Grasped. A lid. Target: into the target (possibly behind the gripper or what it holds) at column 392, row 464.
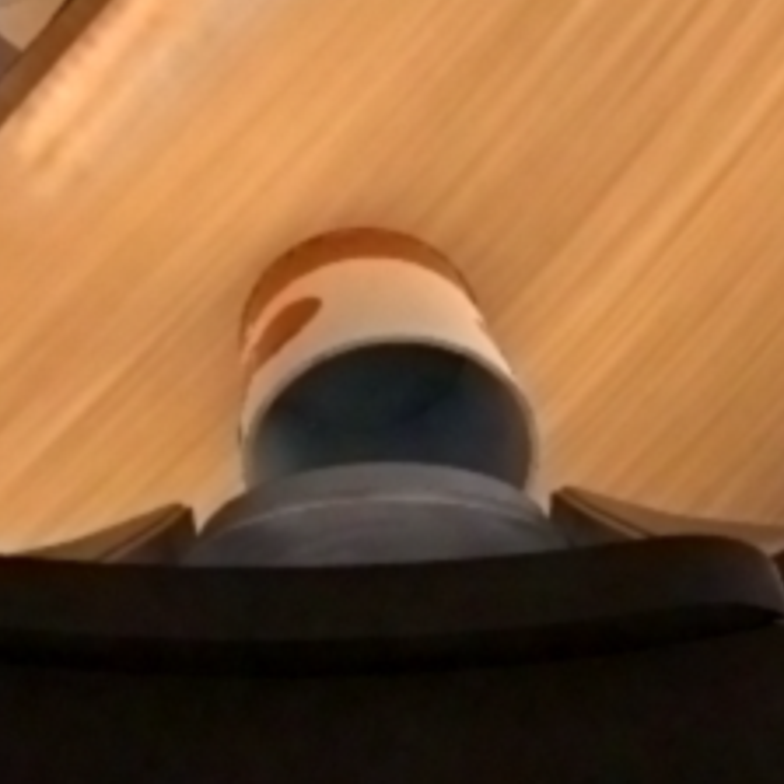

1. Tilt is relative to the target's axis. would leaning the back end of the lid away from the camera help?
no

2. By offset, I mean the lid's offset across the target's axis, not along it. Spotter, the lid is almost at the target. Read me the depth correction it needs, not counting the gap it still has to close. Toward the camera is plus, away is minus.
-9 mm

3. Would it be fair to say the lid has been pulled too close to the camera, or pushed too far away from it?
pulled

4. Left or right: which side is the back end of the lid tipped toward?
Left

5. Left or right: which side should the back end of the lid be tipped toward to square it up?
Right

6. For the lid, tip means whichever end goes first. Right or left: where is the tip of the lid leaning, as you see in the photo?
right

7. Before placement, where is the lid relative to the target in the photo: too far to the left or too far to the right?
It's too far to the left.
